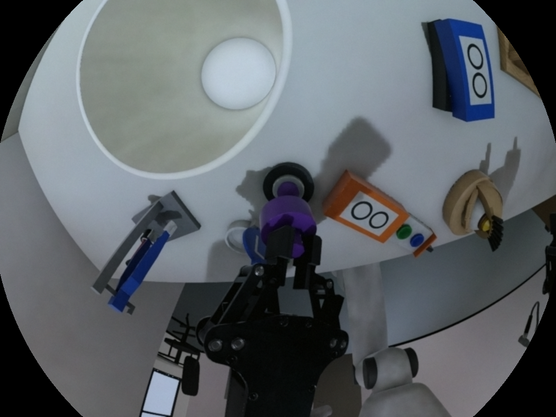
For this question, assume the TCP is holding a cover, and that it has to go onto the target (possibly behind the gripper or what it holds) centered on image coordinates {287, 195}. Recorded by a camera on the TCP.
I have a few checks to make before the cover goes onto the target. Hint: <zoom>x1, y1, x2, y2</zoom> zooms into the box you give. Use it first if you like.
<zoom>240, 170, 340, 270</zoom>
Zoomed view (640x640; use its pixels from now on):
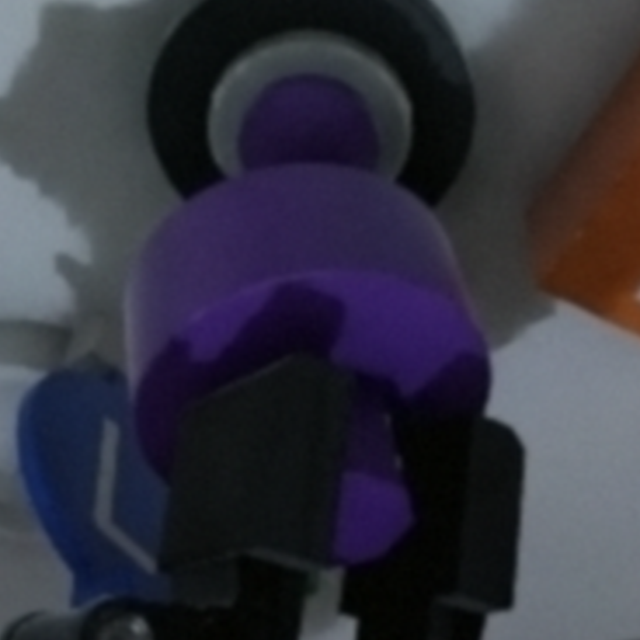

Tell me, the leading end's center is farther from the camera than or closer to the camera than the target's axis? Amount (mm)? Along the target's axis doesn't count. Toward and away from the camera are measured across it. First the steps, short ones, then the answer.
Leading end at [291, 298], target at [307, 163]
Gap along the axis ≈ 33.3 mm
Pushed straight on, it lands at [302, 149]
Its miss has a component of 13.7 px closer to the camera
Scale that way ≈ 6.3 px/mm
Offset = 13.7 / 6.3 = 2.2 mm
=> 2.2 mm closer

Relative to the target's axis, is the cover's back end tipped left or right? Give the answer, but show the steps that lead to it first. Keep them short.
Leading end at [291, 298]
30 mm back along its center line: [334, 501]
If it were straight, that would be at [276, 487]
The difference has a component of 59.2 px right
At about 10.38 px/mm, that's 59.2 / 10.38 = 5.7 mm
Its back end leans asin(5.7 / 30) = 11° that way, so its leading end points left
=> right

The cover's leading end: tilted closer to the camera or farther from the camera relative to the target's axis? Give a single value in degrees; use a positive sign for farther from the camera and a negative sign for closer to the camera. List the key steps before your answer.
If it were straight, the cover would be seen about 37° from end-on
It's seen about 42° from end-on
Its back end leans 42 - 37 = 5° farther from the camera, so its leading end points closer to the camera
=> -5

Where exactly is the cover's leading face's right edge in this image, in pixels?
[452, 289]

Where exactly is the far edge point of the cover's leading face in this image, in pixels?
[281, 413]

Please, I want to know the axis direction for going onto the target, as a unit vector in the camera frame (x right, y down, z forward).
[0.08, -0.57, 0.82]

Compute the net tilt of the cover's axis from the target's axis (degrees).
12

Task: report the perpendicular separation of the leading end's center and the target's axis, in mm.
2.3
